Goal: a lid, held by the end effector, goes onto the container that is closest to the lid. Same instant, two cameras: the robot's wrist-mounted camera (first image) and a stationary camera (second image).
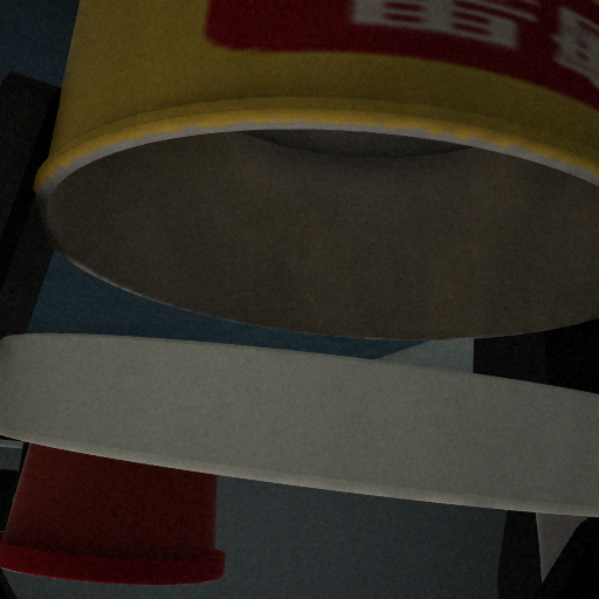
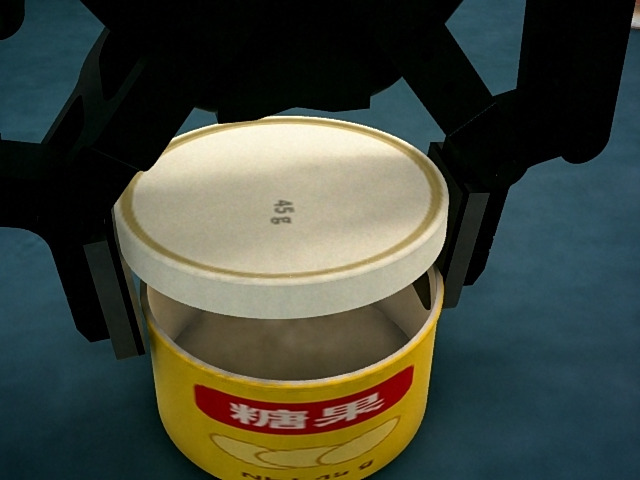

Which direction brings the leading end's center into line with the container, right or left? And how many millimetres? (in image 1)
0 mm
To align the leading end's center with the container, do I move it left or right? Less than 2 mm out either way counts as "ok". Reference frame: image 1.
ok
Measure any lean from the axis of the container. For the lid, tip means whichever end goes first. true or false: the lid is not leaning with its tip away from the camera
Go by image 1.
true
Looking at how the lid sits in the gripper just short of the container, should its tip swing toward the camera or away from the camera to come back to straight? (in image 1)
Its tip should swing 4.6° away from the camera.
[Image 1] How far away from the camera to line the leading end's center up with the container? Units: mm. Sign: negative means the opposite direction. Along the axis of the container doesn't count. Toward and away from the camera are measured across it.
-5
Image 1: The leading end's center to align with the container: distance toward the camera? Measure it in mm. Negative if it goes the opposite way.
5
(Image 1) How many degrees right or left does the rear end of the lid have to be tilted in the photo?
1.6° right.
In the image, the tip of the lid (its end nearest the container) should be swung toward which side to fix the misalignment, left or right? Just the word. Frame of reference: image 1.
left
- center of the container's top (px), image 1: (343, 274)
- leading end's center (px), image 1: (331, 388)
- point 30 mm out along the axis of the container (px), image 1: (322, 536)
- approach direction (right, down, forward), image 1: [0.10, -0.96, 0.26]
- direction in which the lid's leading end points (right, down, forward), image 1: [0.12, -0.98, 0.18]
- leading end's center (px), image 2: (283, 220)
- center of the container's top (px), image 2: (292, 275)
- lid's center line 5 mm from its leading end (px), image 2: (282, 201)
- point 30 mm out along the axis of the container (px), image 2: (292, 169)
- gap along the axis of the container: 13 mm
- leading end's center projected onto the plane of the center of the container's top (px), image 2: (283, 263)
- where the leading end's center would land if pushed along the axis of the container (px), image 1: (340, 285)
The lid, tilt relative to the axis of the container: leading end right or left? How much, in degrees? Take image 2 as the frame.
right, 0.9°
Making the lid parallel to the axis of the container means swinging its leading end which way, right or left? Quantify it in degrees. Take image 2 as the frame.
left, 0.9°
